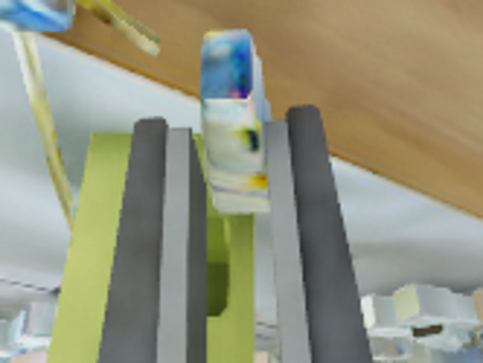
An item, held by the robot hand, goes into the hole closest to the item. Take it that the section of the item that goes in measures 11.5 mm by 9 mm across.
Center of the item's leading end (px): x=245, y=177
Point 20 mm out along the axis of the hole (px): x=178, y=214
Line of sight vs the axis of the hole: 19.5°
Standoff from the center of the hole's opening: 19.5 mm
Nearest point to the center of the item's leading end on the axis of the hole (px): x=179, y=216
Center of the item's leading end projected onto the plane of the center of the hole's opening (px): x=246, y=227
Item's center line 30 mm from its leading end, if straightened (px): x=241, y=63

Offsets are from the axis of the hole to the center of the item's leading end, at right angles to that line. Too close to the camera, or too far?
Too far.

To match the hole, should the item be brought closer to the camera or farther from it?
Closer

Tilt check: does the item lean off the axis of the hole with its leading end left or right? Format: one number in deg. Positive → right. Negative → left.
3.3

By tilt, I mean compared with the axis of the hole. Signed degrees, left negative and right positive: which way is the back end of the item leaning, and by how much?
-3.3°

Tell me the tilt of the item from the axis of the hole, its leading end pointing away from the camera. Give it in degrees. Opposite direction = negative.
0.2
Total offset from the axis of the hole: 11.2 mm
